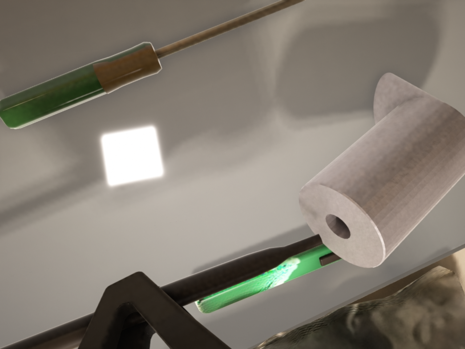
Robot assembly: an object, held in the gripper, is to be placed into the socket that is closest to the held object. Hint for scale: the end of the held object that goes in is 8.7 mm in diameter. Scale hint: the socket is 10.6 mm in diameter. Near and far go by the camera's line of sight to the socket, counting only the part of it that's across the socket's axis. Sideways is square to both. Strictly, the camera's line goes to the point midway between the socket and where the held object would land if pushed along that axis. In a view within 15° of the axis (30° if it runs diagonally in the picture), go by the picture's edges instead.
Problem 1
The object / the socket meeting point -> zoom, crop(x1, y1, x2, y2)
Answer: crop(240, 200, 370, 330)
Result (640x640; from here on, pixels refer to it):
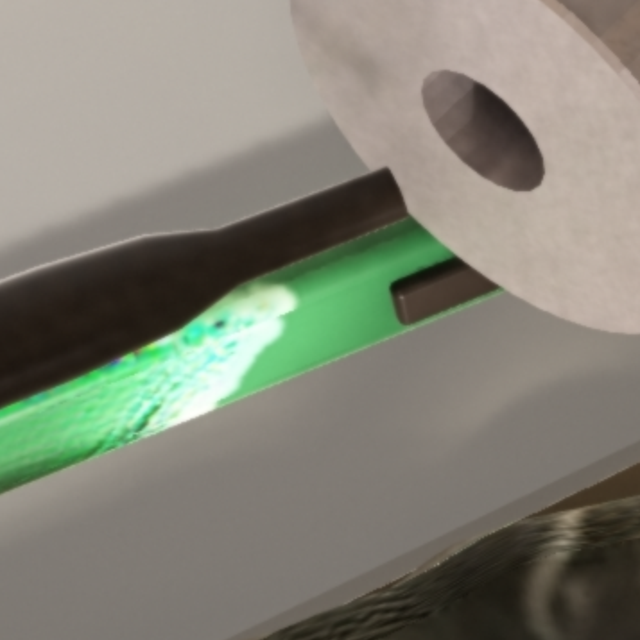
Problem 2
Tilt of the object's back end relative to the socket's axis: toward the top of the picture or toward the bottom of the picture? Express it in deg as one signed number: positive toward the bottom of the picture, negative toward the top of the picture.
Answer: -21.6
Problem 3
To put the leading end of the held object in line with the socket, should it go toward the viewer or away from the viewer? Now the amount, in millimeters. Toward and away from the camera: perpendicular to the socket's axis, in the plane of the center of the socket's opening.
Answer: Toward, 5.2 mm
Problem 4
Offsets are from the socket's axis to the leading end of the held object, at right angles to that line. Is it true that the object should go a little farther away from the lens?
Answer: No
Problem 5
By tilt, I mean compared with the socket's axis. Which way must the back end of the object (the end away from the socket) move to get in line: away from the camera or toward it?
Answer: Toward it
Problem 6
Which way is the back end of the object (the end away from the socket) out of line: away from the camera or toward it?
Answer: Away from the camera
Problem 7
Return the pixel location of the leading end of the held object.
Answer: (397, 191)
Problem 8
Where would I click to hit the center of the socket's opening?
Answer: (481, 131)
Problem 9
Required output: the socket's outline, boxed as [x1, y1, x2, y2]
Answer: [422, 69, 544, 191]
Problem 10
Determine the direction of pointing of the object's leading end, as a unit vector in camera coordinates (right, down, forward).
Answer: [0.93, -0.36, -0.01]
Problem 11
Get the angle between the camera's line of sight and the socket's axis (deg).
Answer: 61.6 degrees
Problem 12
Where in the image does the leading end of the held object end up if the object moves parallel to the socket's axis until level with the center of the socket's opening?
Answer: (446, 144)
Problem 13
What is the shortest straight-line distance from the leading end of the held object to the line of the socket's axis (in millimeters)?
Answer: 5.3 mm
